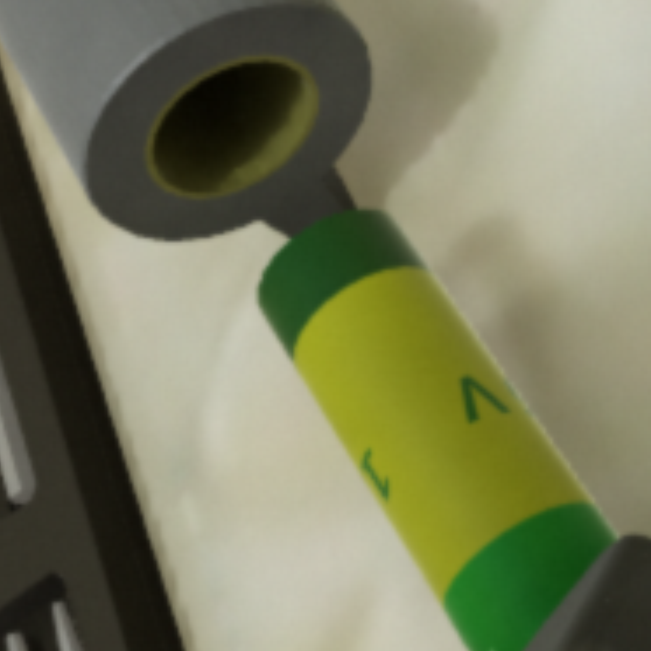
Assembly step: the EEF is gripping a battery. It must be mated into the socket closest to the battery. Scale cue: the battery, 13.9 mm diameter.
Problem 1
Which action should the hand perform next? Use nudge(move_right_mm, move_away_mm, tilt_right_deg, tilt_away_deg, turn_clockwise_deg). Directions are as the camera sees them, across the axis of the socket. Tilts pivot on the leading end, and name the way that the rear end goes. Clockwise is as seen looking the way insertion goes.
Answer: nudge(-0.5, -6.8, 0, 1, 0)

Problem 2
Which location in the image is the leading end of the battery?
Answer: [329, 265]

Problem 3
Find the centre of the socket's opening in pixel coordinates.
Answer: [234, 129]

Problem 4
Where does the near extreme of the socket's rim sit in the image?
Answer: [202, 79]

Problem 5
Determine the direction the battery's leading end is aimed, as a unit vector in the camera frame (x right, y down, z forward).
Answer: [-0.50, -0.70, 0.52]

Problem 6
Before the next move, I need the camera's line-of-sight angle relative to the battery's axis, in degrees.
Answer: 56

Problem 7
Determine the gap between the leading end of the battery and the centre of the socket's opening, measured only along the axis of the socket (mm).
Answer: 12.5

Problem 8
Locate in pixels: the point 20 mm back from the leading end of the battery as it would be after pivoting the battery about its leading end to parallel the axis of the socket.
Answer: [443, 443]

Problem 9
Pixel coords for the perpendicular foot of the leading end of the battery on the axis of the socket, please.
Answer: [298, 230]

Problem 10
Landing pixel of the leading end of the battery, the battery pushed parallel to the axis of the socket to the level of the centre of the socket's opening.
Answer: [265, 167]
